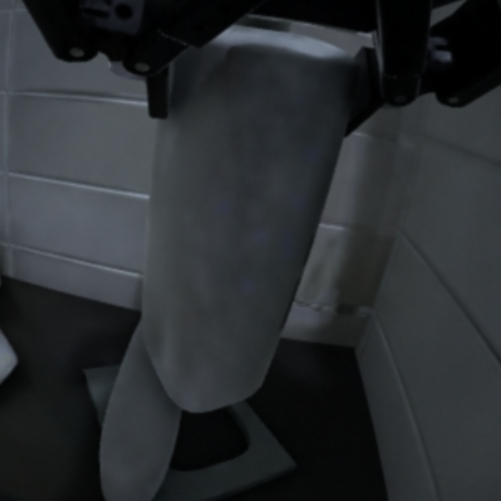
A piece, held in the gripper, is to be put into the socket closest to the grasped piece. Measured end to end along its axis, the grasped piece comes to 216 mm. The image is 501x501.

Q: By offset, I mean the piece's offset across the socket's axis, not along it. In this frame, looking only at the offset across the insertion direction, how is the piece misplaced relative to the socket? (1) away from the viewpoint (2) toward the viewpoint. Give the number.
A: 1
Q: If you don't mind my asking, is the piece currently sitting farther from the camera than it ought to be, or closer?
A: farther
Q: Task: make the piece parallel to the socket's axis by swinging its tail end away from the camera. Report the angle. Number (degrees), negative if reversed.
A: +11
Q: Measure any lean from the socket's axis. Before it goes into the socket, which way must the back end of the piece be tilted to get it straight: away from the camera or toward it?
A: The back end must be tilted 11° away from the camera.
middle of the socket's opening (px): (187, 415)
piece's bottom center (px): (198, 358)
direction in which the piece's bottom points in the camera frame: [-0.09, 0.88, 0.46]
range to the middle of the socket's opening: 26.4 cm
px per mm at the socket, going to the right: 1.6
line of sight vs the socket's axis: 43°
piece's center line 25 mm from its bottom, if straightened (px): (203, 325)
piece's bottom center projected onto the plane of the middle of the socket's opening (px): (191, 398)
